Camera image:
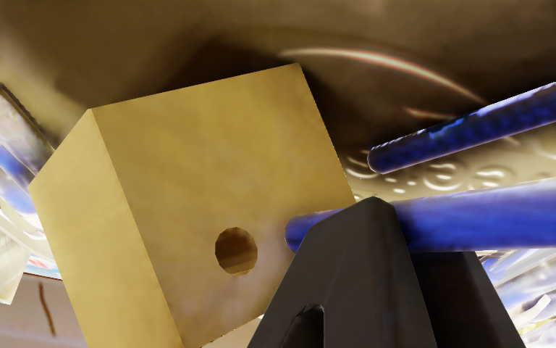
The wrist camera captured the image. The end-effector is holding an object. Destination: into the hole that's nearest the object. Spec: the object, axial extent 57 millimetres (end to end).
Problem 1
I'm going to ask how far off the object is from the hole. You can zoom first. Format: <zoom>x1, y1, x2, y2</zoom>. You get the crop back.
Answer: <zoom>170, 110, 400, 340</zoom>
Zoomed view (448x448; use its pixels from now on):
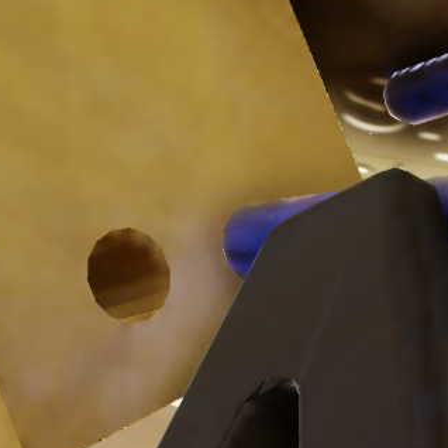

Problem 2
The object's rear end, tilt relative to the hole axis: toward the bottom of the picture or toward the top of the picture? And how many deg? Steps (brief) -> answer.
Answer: Leading end at [245, 243]
10 mm back along its center line: [308, 237]
If it were straight, that would be at [314, 220]
The difference has a component of 14.3 px toward the bottom of the picture
At about 12.5 px/mm, that's 14.3 / 12.5 = 1.1 mm
Its rear end leans asin(1.1 / 10) = 6° that way, so its leading end points toward the top of the picture
Answer: 6° down

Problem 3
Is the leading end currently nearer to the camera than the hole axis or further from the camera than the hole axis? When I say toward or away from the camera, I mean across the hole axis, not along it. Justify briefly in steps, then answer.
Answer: Leading end at [245, 243], hole at [129, 274]
Gap along the axis ≈ 3.8 mm
Pushed straight in, it lands at [222, 250]
Its miss has a component of 95.6 px further from the camera
Scale that way ≈ 9.63 px/mm
Offset = 95.6 / 9.63 = 9.9 mm
Answer: further

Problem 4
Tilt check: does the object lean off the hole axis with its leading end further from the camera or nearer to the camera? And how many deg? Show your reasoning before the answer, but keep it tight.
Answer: If it were straight, the object would be seen about 36° from end-on
It's seen about 31° from end-on
Its rear end leans 36 - 31 = 5° nearer to the camera, so its leading end points further from the camera
Answer: 5° further
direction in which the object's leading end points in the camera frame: [-0.48, 0.13, 0.87]
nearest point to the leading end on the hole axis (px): [151, 267]
